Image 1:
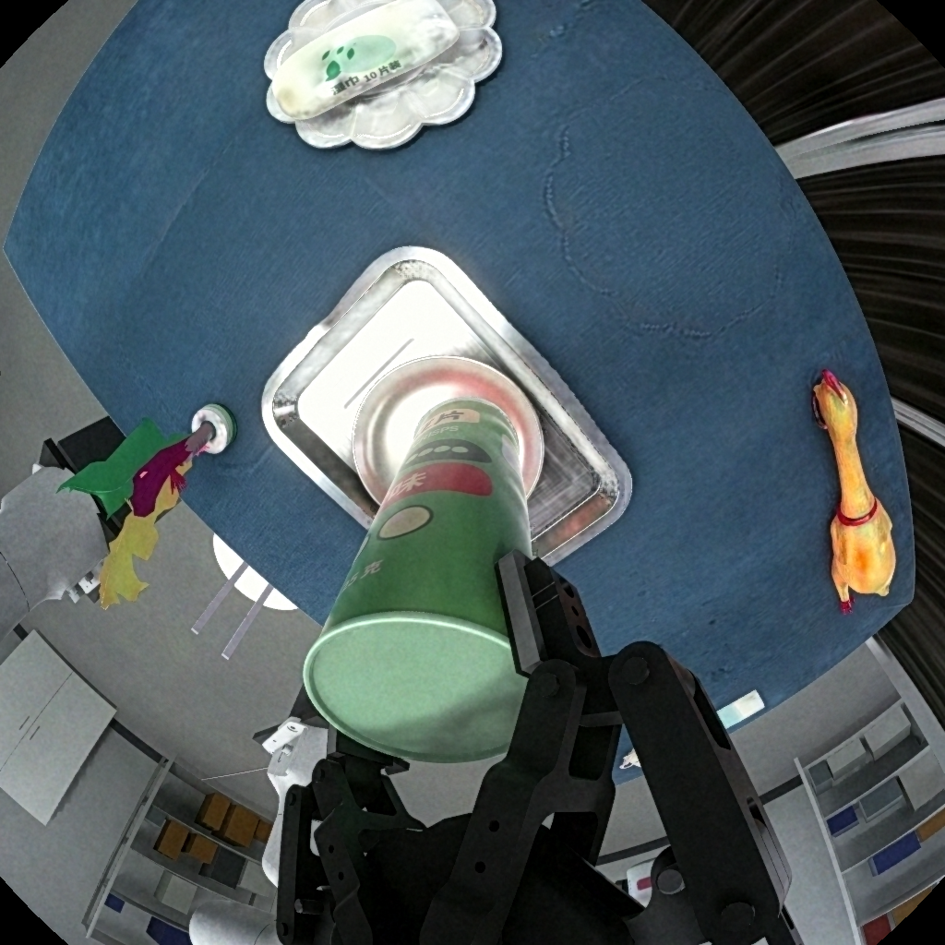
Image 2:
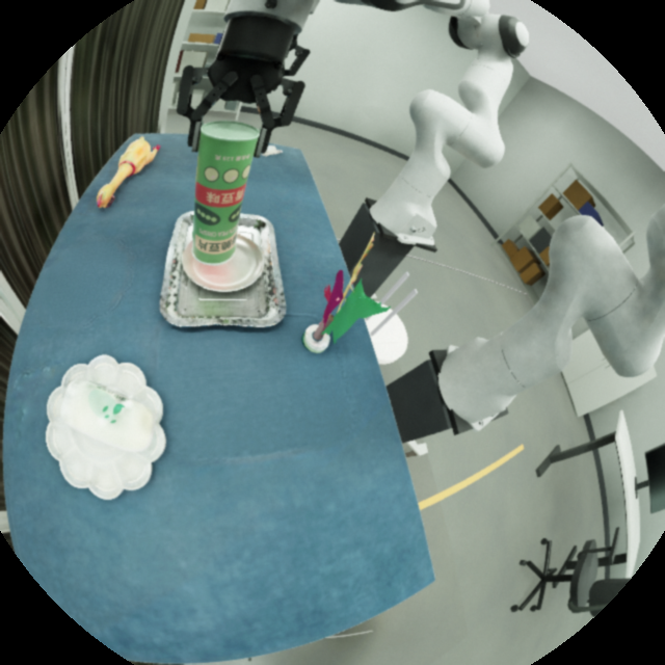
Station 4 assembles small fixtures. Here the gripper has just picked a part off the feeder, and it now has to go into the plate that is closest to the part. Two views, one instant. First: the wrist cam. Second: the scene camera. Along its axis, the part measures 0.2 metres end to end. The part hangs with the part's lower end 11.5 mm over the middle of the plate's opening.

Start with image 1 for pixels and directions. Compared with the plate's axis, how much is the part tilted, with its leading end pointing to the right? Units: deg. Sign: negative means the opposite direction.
-1
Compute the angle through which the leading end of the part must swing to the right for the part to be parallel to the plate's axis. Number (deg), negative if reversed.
1
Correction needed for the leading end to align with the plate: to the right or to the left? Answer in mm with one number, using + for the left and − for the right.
13
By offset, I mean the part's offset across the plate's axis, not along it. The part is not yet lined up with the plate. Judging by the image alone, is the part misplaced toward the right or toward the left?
Toward the right
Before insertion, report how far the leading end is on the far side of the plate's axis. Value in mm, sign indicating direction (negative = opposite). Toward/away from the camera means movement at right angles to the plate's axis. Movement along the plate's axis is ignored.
-13
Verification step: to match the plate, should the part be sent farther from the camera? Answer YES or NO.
YES
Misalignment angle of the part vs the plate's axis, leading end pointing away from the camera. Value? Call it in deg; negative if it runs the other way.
1
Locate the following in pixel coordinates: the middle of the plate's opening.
(445, 453)
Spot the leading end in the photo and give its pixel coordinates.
(466, 447)
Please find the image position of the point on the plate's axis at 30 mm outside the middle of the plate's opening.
(439, 470)
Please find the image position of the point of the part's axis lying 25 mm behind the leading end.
(463, 461)
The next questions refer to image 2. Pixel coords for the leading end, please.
(213, 250)
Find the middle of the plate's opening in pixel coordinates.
(223, 257)
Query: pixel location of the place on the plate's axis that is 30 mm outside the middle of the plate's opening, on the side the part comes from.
(225, 244)
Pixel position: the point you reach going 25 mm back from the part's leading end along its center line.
(214, 238)
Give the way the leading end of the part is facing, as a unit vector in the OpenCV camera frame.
[-0.37, 0.49, 0.79]
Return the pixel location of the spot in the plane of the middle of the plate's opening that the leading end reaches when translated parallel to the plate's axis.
(213, 255)
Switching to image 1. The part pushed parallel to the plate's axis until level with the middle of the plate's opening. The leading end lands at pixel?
(467, 441)
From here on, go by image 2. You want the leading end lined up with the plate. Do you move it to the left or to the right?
right
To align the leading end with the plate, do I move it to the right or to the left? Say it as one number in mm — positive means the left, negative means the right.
-18
